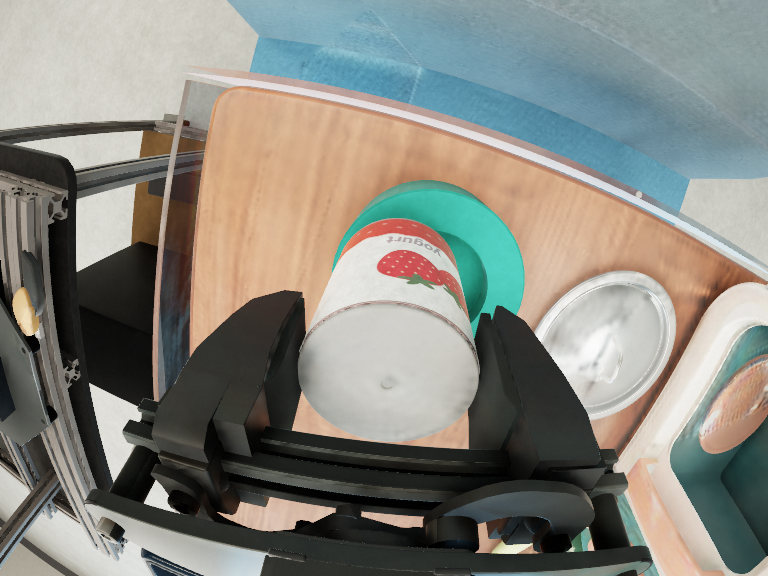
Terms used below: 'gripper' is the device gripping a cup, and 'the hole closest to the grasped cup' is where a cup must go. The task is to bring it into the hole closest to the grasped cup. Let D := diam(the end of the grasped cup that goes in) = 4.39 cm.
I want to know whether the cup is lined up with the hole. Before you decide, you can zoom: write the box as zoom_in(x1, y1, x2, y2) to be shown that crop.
zoom_in(270, 90, 550, 370)
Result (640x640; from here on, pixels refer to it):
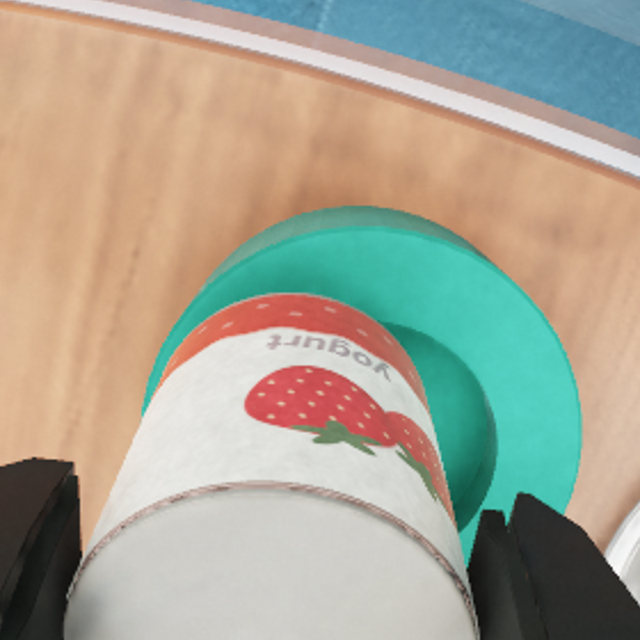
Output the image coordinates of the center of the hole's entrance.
(363, 453)
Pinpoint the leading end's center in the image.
(291, 419)
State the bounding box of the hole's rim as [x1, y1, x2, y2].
[227, 320, 497, 573]
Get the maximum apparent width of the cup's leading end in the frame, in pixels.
266 px
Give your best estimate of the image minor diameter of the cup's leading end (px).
238 px
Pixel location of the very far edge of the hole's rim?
(360, 573)
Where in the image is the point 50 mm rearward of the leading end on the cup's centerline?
(273, 613)
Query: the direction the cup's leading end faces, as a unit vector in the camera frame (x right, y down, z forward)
[0.07, -0.47, 0.88]
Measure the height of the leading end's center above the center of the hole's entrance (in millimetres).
6 mm
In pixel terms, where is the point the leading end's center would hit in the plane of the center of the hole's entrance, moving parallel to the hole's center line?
(293, 407)
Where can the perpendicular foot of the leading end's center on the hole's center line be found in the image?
(364, 466)
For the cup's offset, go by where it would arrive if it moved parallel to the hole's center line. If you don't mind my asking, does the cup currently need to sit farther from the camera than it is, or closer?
farther
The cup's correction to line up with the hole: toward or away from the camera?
Away
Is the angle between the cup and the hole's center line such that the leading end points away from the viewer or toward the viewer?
toward
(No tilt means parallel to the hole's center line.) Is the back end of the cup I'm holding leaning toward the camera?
No.
